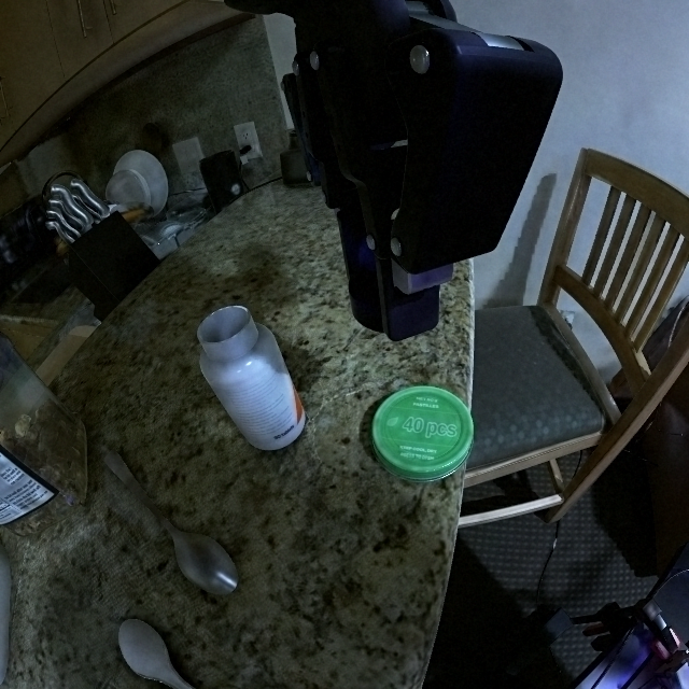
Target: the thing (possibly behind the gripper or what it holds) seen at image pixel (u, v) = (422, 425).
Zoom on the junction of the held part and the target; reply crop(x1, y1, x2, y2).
crop(230, 210, 540, 520)
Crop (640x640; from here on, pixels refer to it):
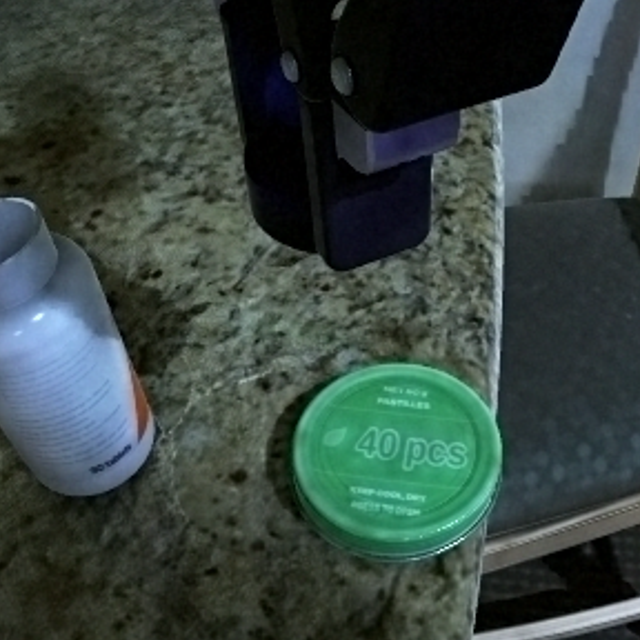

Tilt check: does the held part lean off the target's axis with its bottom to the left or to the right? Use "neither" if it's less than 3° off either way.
neither
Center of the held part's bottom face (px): (341, 195)
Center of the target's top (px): (396, 445)
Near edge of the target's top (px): (397, 542)
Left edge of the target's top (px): (290, 445)
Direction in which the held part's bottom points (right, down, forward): [0.15, 0.72, 0.68]
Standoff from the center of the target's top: 102.9 mm
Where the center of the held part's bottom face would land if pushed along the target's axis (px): (355, 449)
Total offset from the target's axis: 13.5 mm
